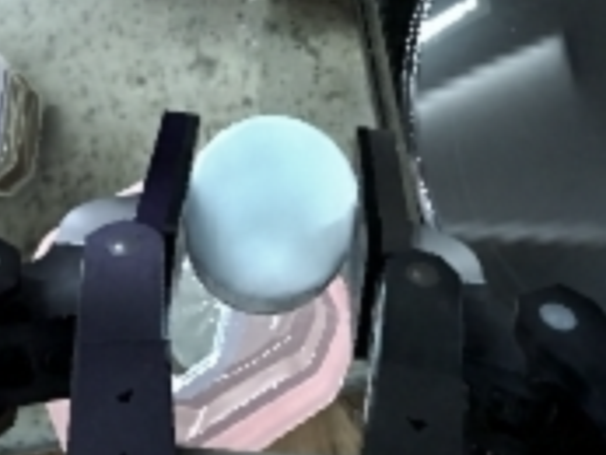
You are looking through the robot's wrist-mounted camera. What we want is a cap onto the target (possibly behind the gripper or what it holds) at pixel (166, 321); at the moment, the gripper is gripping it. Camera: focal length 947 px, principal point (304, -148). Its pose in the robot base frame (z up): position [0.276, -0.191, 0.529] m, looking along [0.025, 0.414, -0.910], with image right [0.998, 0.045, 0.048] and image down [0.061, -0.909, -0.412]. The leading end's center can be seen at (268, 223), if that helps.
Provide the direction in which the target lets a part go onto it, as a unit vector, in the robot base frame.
[0.00, 0.00, -1.00]
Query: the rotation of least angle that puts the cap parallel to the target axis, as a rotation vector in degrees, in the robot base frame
[4, -1, 0]
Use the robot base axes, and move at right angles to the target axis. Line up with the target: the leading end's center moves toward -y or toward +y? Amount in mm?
18.7 mm -y
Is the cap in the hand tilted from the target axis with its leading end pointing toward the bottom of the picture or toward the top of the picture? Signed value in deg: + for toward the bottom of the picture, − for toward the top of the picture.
4
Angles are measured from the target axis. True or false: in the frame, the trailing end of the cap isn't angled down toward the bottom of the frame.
True
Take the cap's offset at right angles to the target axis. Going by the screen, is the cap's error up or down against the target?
The error is up on the screen.
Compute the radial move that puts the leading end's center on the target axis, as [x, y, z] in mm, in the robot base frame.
[-20.0, -18.7, 0.0]
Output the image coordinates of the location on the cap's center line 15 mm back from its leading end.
(271, 212)
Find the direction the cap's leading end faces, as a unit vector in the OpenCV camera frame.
[-0.07, 0.48, 0.88]
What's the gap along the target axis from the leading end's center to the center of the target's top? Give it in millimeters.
Can't tell exactly when looking along the axis: roughly 26 to 50 mm. A look from the side would help.
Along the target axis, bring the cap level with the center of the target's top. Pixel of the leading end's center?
(266, 232)
